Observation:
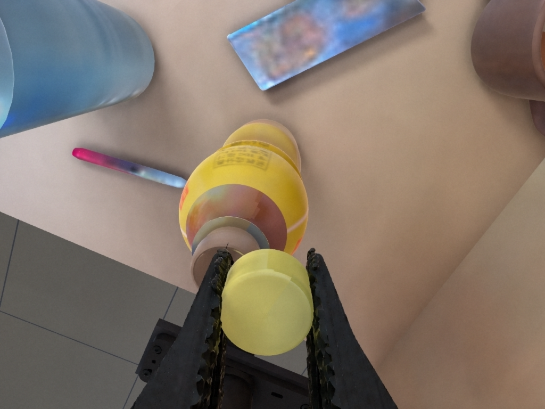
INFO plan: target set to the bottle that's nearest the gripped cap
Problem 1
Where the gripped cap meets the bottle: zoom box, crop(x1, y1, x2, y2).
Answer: crop(180, 169, 420, 409)
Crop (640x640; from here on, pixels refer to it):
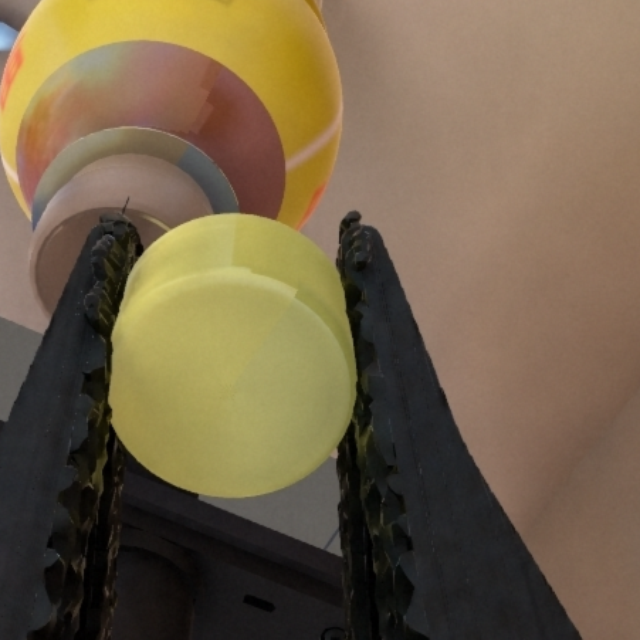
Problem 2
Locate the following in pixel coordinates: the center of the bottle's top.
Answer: (117, 281)
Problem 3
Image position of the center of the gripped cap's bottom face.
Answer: (235, 320)
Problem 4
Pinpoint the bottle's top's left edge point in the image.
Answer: (28, 263)
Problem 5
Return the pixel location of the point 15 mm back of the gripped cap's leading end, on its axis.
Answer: (229, 383)
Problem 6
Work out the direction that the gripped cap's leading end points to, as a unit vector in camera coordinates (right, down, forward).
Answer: [0.03, -0.24, 0.97]
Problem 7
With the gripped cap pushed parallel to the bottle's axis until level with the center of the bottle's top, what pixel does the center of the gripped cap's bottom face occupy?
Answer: (238, 290)
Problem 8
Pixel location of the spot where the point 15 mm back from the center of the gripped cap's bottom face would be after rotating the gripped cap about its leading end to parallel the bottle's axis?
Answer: (227, 396)
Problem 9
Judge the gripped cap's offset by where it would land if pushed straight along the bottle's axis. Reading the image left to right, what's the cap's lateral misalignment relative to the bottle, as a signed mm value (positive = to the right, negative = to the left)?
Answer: +16.7 mm
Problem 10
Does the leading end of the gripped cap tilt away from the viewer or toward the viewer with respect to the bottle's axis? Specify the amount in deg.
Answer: away, 7°
